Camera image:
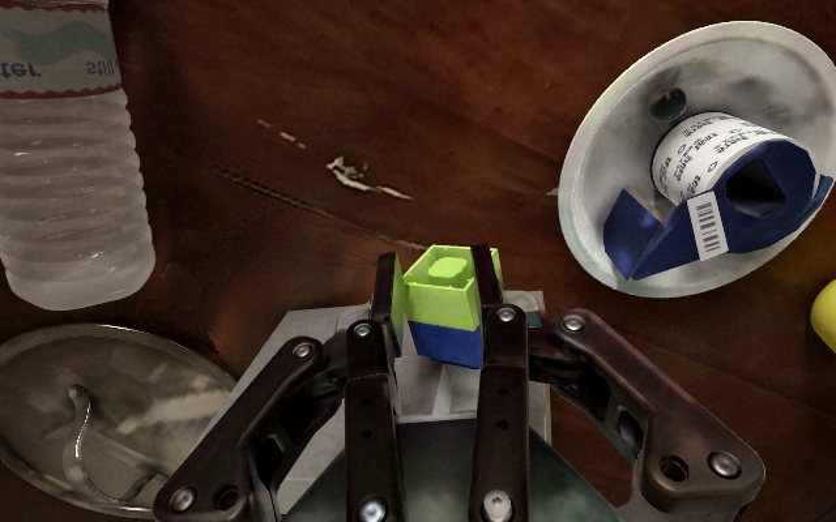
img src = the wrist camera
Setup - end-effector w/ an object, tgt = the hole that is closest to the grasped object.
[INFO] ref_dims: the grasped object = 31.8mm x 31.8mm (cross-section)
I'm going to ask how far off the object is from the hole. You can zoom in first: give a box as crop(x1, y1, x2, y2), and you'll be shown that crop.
crop(350, 252, 620, 522)
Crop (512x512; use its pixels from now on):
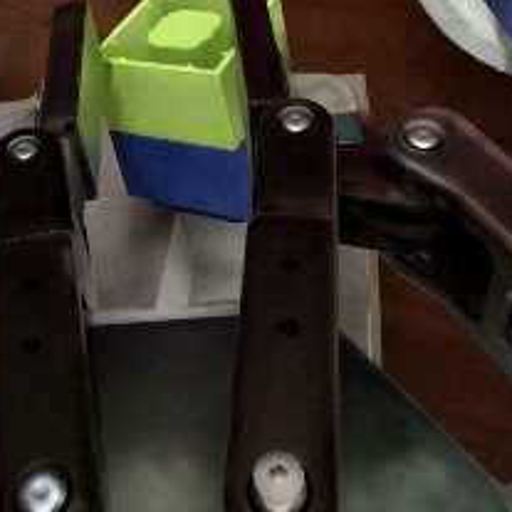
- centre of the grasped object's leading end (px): (219, 178)
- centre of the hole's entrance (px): (238, 262)
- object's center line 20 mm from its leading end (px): (203, 111)
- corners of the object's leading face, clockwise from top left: (195, 137), (292, 152), (248, 227), (145, 205)
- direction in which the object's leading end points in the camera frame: [0.23, 0.86, 0.46]
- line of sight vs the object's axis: 51°
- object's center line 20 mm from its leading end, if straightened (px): (203, 112)
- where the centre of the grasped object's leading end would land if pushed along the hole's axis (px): (226, 205)
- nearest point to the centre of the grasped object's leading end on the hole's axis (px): (231, 234)
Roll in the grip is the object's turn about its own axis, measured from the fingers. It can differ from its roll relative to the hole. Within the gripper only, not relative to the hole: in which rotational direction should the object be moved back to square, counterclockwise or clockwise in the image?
Counterclockwise
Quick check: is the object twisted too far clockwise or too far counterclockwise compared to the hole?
clockwise
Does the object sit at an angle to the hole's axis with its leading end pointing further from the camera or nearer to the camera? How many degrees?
1° nearer
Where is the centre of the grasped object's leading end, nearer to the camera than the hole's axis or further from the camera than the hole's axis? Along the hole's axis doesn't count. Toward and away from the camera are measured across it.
further
